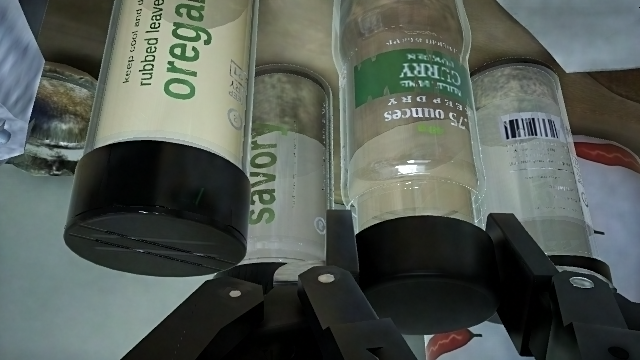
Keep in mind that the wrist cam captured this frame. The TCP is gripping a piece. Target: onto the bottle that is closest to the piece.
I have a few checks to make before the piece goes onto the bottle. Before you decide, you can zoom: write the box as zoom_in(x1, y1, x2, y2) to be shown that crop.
zoom_in(310, 120, 550, 360)
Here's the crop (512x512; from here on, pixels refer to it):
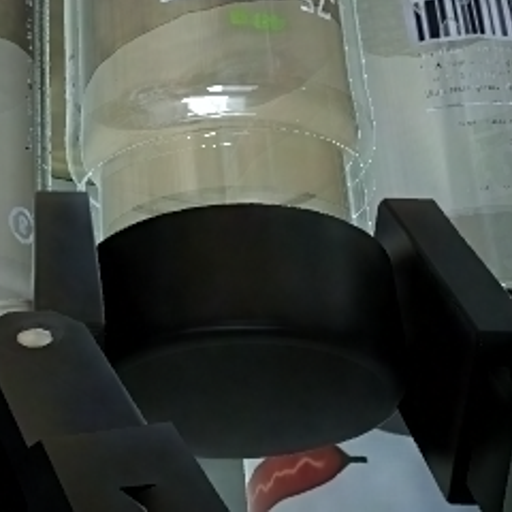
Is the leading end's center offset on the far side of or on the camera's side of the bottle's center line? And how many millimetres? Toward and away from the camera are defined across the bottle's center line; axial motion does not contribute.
0.2 mm to the far side
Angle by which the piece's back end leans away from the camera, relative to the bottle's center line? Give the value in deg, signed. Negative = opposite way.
-7.3
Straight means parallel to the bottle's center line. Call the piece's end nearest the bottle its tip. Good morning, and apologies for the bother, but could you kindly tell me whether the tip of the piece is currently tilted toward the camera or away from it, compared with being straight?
Away
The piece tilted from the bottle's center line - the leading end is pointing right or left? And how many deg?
0.5° right
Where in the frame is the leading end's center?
[231, 282]
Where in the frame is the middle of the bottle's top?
[227, 251]
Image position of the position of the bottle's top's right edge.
[373, 241]
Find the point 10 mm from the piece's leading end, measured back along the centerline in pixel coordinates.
[236, 353]
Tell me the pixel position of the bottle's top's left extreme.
[85, 260]
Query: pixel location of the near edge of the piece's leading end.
[224, 201]
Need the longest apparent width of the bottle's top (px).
288
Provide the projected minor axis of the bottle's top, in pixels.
106
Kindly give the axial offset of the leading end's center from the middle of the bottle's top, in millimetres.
4.3
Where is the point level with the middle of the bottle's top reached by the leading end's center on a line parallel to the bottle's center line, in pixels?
[228, 251]
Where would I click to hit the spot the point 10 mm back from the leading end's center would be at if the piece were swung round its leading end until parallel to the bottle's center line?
[237, 357]
